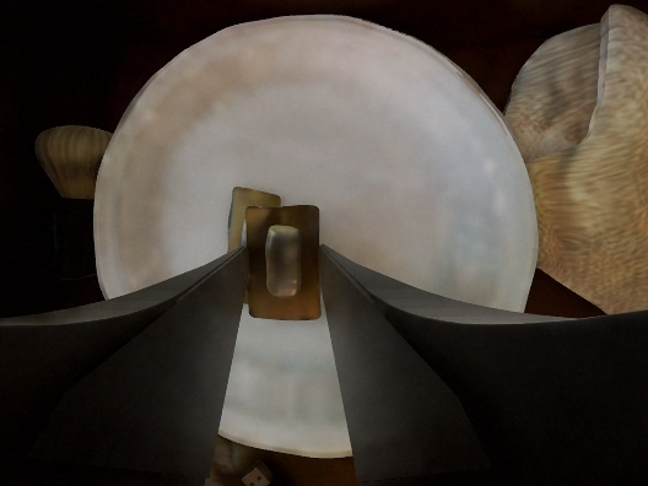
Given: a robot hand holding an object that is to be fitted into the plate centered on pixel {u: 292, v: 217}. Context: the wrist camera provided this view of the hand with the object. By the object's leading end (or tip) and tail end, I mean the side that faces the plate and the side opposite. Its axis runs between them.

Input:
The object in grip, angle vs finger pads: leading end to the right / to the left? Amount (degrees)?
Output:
Hard to tell from this view: probably between 7 degrees left and 20 degrees right. I'd look again from closer, or from another side.
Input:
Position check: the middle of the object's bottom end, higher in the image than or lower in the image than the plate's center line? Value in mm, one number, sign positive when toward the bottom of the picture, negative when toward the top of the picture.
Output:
23.2
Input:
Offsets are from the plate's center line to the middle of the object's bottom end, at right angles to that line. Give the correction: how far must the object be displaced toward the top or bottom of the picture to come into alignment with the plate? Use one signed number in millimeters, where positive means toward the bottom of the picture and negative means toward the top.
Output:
-23.2 mm
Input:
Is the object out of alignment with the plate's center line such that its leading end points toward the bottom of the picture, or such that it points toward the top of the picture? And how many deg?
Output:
Hard to tell from this view: probably between 37 degrees up and 4 degrees up. I'd look again from closer, or from another side.
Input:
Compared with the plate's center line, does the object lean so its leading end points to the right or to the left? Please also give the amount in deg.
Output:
Can't tell exactly from this view: probably between 28 degrees left and 6 degrees right. A closer look or another angle would help.
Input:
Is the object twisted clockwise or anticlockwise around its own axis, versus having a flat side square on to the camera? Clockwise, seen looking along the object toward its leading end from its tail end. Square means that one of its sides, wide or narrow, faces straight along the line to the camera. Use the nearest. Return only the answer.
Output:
Anticlockwise
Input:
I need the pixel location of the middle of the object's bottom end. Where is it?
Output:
(282, 264)
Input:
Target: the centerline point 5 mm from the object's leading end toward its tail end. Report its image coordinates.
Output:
(282, 269)
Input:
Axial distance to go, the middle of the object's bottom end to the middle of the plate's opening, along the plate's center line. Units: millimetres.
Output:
Can't tell exactly when looking along the axis: roughly 20 to 35 mm. A look from the side would settle it.
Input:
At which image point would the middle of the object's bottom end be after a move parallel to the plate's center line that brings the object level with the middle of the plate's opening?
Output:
(286, 257)
